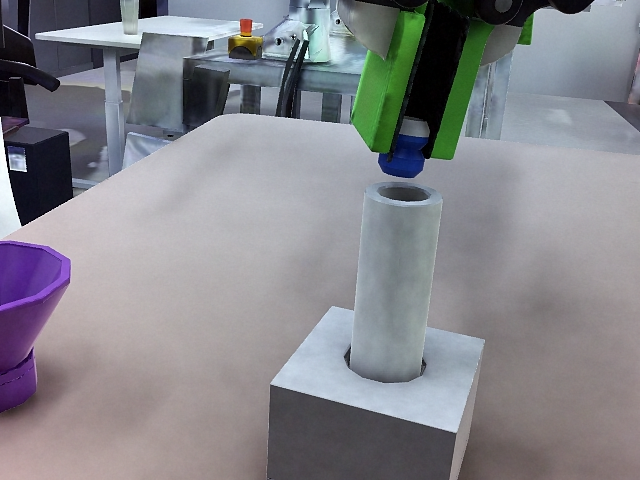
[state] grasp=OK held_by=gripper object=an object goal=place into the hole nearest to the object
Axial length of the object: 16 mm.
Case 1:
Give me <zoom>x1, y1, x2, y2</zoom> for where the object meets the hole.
<zoom>330, 100, 450, 220</zoom>
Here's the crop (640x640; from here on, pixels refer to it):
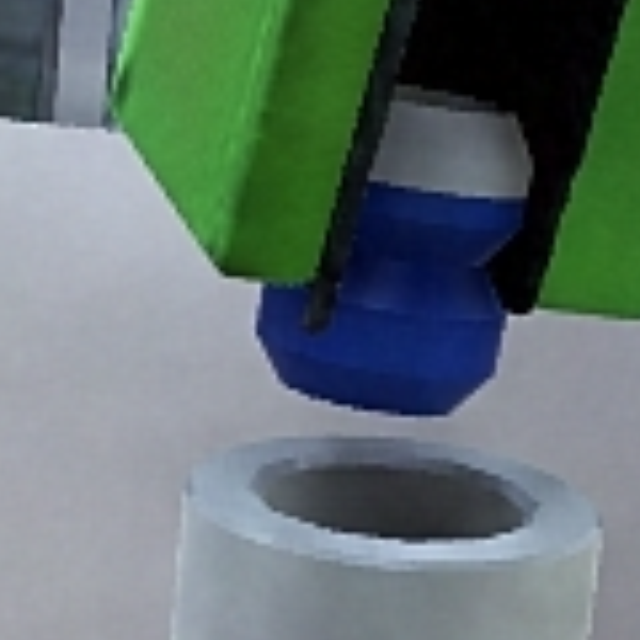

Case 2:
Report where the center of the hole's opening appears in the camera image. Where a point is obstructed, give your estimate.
[392, 495]

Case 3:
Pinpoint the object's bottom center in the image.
[366, 394]

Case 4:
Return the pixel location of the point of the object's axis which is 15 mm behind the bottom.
[420, 115]

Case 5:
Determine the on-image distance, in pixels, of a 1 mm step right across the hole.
19.1

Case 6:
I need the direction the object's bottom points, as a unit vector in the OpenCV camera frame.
[-0.16, 0.95, 0.28]

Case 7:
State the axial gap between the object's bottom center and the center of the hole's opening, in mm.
4 mm

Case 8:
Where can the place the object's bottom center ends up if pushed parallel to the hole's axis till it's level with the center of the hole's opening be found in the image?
[358, 465]

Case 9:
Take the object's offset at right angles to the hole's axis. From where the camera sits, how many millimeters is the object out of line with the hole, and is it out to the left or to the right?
2 mm, to the left

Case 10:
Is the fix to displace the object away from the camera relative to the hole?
No

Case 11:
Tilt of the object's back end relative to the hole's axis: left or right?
Right

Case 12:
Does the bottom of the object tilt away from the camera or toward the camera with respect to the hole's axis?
Toward

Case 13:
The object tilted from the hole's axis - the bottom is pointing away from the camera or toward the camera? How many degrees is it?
Toward, 6°
